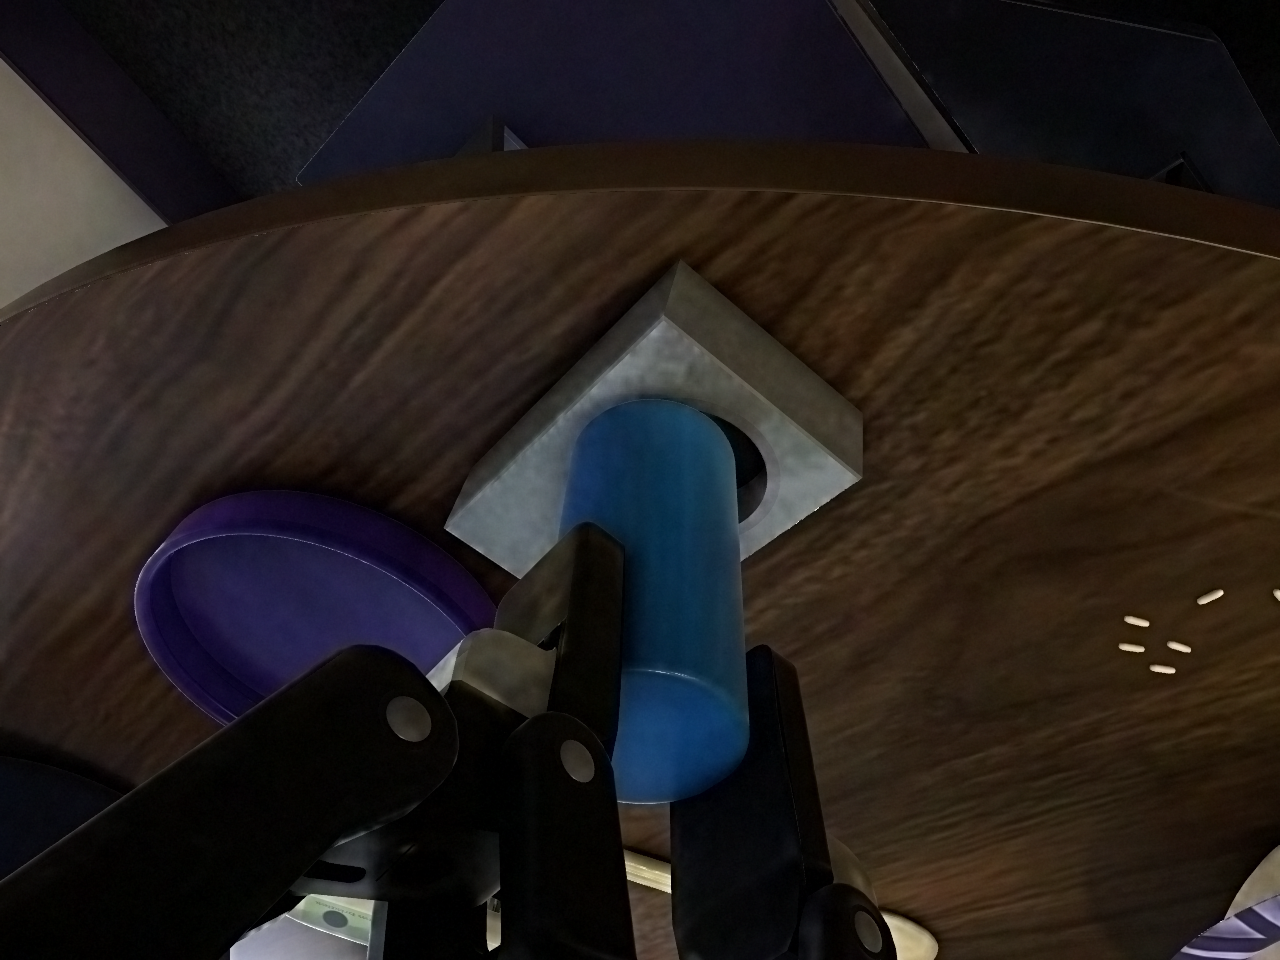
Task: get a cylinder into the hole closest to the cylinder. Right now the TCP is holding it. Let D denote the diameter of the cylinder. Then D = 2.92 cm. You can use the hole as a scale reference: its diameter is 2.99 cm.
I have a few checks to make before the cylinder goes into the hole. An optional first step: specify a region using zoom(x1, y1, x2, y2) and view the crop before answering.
zoom(260, 130, 880, 750)
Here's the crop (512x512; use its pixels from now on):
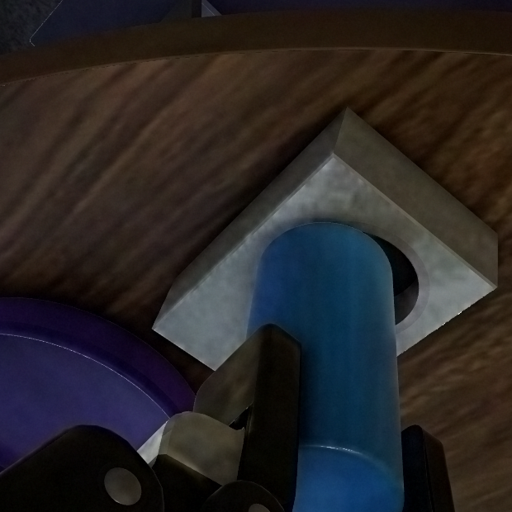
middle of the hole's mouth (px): [351, 284]
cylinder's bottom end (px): [324, 276]
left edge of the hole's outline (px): [285, 269]
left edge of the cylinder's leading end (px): [257, 266]
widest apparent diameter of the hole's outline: 134 px
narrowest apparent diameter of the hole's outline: 102 px
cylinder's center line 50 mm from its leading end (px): [314, 456]
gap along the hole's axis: 4 mm
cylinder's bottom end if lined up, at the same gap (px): [348, 296]
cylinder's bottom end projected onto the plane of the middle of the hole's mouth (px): [327, 265]
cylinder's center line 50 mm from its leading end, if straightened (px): [277, 461]
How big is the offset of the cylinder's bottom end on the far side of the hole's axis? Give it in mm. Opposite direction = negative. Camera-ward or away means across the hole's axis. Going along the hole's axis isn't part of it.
-4
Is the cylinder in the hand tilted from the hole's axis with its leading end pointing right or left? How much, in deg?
left, 7°
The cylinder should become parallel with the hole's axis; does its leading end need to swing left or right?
right
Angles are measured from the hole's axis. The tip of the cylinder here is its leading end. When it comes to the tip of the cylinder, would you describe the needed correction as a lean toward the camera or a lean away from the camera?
Toward
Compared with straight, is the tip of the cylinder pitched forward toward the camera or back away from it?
The tip is pitched back away from the camera.
